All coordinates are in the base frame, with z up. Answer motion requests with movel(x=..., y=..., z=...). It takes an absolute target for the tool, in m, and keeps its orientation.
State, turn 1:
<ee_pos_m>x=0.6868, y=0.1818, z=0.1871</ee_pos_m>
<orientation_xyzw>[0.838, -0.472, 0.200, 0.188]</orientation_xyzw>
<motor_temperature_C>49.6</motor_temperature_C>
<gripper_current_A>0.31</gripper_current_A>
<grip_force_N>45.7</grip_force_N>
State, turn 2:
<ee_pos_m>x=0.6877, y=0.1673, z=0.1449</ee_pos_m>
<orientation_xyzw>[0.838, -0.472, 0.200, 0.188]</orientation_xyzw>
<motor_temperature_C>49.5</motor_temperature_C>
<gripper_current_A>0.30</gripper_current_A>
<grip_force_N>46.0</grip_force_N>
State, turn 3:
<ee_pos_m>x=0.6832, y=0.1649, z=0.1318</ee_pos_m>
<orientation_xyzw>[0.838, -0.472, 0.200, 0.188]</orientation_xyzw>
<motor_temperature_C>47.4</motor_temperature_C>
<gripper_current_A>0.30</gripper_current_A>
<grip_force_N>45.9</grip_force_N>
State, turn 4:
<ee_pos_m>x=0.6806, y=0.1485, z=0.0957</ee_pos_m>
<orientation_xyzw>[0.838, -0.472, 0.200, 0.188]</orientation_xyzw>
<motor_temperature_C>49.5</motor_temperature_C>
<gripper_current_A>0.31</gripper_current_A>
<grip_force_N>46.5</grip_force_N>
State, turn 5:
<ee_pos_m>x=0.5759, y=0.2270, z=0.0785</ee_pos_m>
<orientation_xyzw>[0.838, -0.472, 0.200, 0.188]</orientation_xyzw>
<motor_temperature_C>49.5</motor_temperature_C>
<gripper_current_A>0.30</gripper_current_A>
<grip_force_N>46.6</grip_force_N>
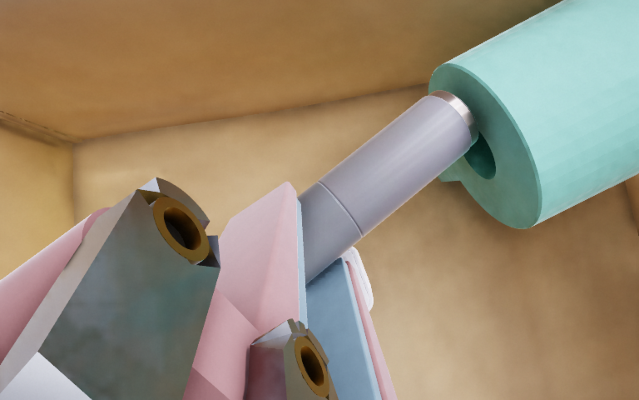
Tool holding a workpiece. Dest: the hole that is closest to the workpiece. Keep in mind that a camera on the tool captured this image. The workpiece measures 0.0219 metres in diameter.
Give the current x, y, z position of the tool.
x=0.5759, y=0.2270, z=0.0785

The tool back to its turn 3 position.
movel(x=0.6832, y=0.1649, z=0.1318)

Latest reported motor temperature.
49.5 C
